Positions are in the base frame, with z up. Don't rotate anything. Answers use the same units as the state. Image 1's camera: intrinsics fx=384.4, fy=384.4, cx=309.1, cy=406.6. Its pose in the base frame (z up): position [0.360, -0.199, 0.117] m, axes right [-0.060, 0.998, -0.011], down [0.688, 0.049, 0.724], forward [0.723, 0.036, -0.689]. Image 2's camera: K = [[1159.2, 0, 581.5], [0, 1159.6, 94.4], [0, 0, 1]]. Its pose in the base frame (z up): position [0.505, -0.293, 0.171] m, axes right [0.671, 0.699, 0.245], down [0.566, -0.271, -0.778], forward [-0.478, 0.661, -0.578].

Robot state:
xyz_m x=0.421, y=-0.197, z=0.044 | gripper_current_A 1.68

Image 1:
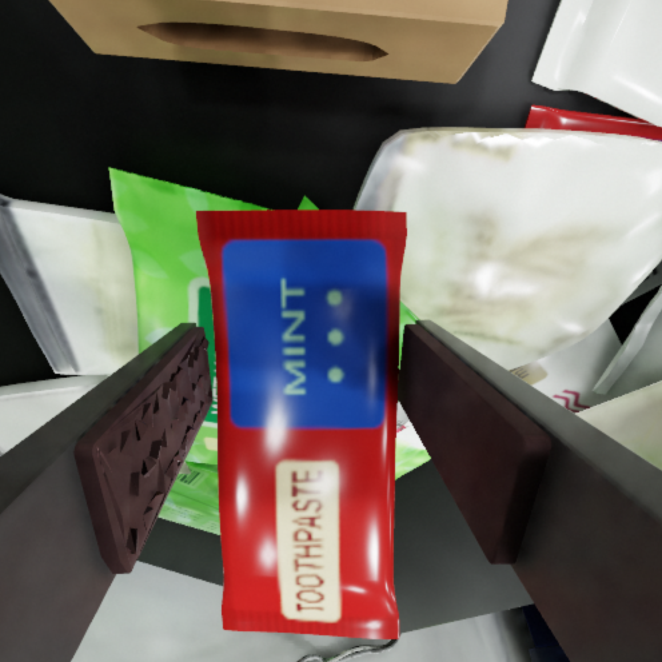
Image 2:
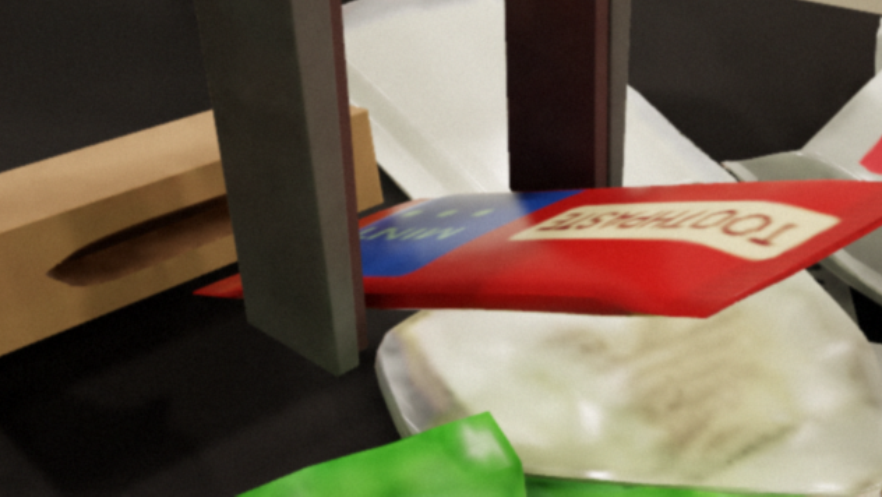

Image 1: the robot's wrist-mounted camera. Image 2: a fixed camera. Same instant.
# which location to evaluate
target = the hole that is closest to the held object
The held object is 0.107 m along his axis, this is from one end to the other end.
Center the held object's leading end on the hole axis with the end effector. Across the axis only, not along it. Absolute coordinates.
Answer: x=0.421, y=-0.206, z=0.044
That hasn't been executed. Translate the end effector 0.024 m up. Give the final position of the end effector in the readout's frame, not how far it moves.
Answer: x=0.421, y=-0.197, z=0.068
